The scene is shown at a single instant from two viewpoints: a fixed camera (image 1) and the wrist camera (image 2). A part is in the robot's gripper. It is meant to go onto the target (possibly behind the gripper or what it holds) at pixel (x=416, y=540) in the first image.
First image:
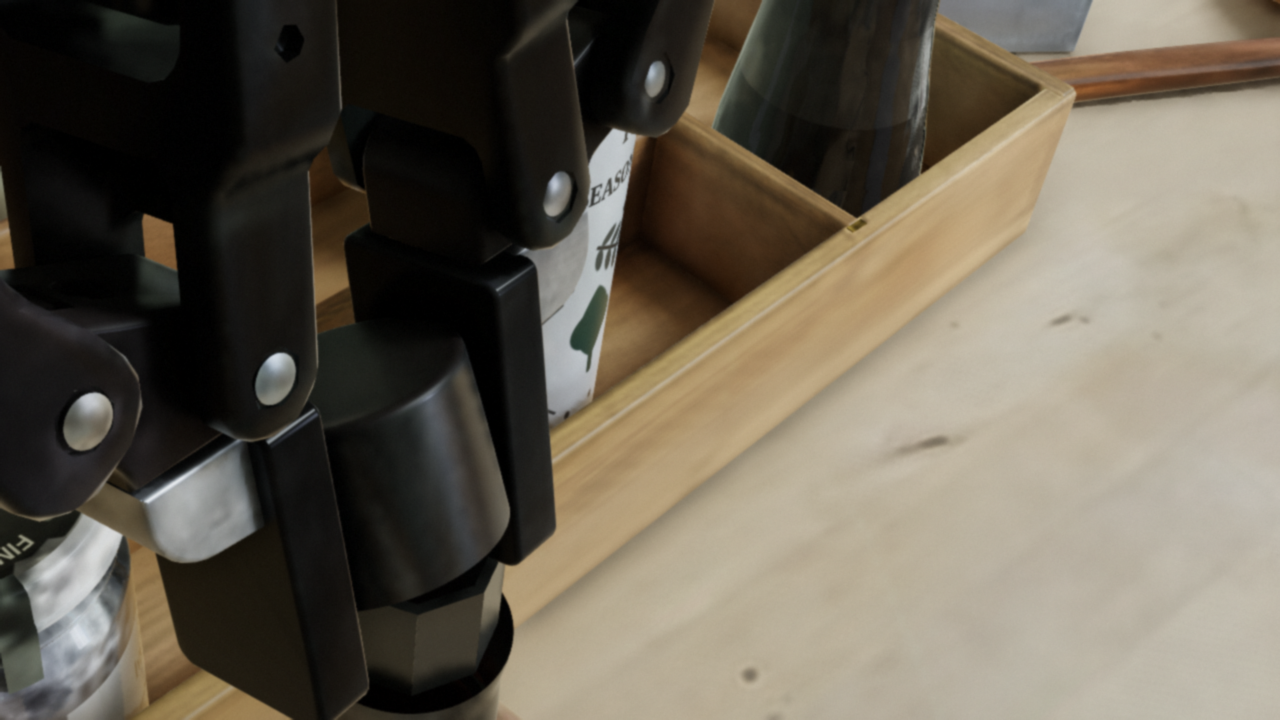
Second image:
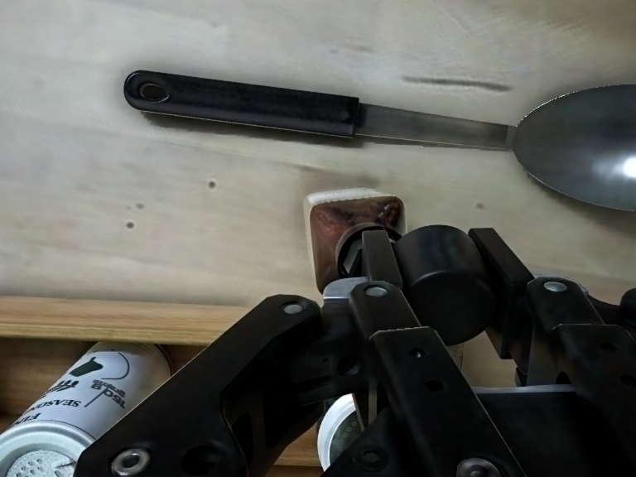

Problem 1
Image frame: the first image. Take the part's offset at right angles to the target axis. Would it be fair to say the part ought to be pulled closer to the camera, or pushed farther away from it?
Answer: pushed
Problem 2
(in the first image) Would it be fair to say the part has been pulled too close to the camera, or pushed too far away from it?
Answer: pulled
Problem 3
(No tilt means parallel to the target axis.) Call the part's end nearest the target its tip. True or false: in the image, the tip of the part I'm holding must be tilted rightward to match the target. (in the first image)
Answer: False
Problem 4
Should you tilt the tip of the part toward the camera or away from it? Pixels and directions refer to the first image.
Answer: away
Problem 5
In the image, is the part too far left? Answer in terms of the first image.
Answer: Yes
